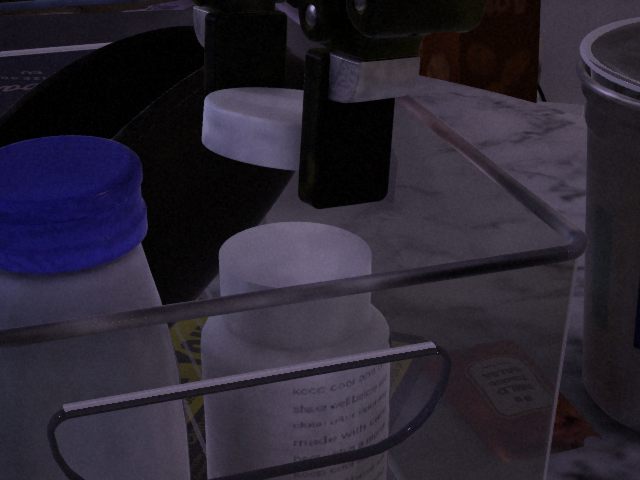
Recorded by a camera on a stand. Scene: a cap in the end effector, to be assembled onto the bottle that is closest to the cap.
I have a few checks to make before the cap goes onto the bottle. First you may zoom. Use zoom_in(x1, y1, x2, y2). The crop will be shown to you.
zoom_in(150, 20, 480, 350)
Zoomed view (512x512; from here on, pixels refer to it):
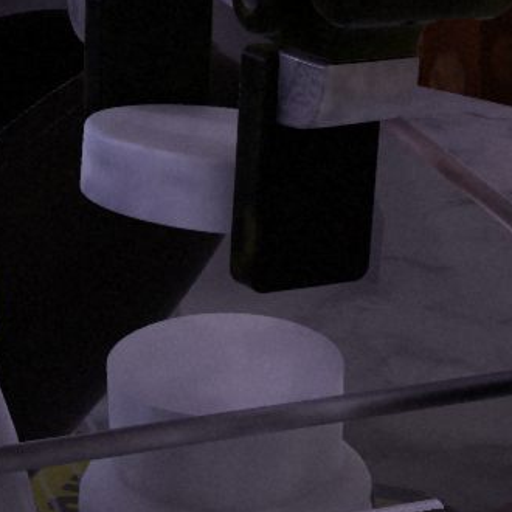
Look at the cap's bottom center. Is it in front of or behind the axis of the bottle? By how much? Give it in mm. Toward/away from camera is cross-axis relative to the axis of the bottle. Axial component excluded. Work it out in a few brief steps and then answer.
Bottom at [221, 200], bottle at [225, 361]
Gap along the axis ≈ 29.6 mm
Pushed straight on, it lands at [222, 361]
Its miss has a component of 0.4 px toward the viewer
Scale that way ≈ 2.54 px/mm
Offset = 0.4 / 2.54 = 0.2 mm
Answer: 0.2 mm in front
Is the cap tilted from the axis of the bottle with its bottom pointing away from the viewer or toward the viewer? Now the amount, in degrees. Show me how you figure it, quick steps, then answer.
If it were straight, the cap would be seen about 69° from end-on
It's seen about 77° from end-on
Its tail end leans 77 - 69 = 8° away from the viewer, so its bottom points toward the viewer
Answer: 8° toward
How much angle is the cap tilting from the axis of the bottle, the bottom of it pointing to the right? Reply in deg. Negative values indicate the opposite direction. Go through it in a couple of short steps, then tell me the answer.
Bottom at [221, 200]
10 mm back along its center line: [228, 140]
If it were straight, that would be at [221, 142]
The difference has a component of 6.5 px to the right
At about 6.15 px/mm, that's 6.5 / 6.15 = 1.1 mm
Its tail end leans asin(1.1 / 10) = 6° that way, so its bottom points to the left
Answer: -6
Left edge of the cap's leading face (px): [79, 186]
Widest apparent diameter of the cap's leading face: 284 px
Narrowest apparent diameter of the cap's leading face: 63 px
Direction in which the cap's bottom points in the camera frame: [-0.11, 0.95, 0.29]
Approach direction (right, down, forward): [0.00, 0.90, 0.43]
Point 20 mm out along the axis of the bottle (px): [224, 253]
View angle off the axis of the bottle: 64°
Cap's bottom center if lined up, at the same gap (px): [224, 200]
